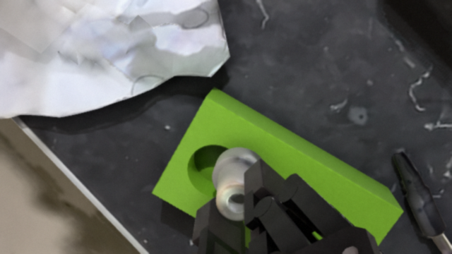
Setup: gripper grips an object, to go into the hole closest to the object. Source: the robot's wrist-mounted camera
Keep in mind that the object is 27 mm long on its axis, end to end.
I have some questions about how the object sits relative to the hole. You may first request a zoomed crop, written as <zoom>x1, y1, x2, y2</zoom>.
<zoom>170, 54, 370, 254</zoom>
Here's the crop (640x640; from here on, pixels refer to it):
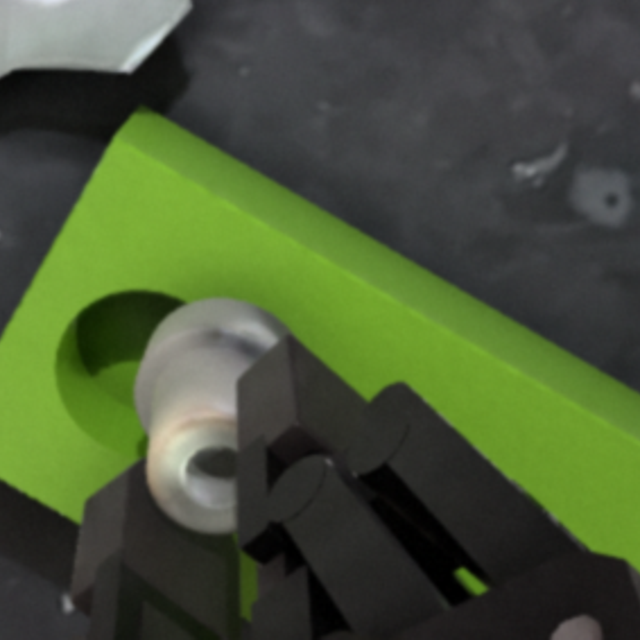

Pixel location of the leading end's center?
[226, 371]

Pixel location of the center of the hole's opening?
[144, 375]

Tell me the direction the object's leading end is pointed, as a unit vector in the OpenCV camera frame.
[0.17, -0.35, 0.92]

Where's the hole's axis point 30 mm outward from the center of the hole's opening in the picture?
[110, 466]

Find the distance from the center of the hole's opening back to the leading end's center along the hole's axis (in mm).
2.8

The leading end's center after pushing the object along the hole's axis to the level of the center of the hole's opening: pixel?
[228, 364]

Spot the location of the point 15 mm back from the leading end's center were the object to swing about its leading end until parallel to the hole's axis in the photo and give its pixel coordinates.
[217, 413]

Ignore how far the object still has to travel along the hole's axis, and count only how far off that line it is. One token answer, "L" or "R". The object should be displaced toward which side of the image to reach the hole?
L

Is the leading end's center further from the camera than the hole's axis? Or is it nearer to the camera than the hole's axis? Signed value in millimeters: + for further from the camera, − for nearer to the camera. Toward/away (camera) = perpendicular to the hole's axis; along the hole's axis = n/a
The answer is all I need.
-4.7

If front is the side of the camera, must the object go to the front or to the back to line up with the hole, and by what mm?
To the back, 4.7 mm.

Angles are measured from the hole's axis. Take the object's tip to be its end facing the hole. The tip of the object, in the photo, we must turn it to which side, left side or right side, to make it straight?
left

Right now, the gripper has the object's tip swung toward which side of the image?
Right

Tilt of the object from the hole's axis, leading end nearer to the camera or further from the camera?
nearer

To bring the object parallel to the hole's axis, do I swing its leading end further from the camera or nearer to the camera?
further
